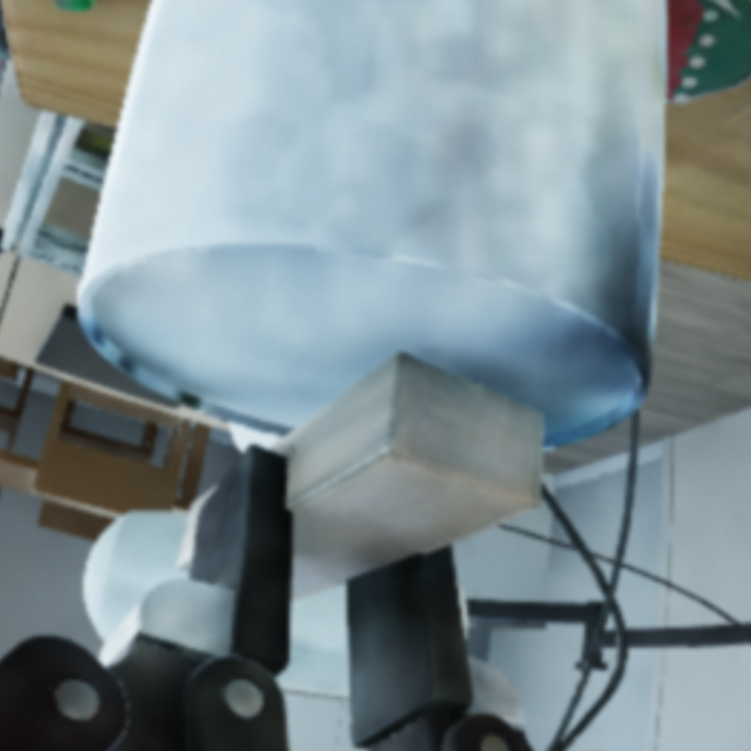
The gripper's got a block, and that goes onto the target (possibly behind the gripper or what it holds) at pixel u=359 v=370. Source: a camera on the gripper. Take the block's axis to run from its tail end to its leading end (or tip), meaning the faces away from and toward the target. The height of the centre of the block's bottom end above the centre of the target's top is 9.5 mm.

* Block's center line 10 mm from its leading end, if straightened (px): [327, 526]
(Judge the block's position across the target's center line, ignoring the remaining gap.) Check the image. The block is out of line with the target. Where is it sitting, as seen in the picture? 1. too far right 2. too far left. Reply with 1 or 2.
2
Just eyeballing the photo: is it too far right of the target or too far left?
It's too far left.
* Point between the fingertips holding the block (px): [321, 513]
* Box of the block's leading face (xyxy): [191, 347, 545, 539]
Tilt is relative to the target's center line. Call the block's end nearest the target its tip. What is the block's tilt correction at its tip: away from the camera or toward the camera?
The tip needs 12° toward the camera.
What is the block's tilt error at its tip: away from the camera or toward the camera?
The tip is off by 12° away from the camera.
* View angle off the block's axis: 65°
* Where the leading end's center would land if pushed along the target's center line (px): [345, 415]
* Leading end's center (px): [337, 468]
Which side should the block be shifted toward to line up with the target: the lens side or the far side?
the lens side
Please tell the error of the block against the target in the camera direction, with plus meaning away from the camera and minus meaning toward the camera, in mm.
+24 mm
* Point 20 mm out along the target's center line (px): [338, 506]
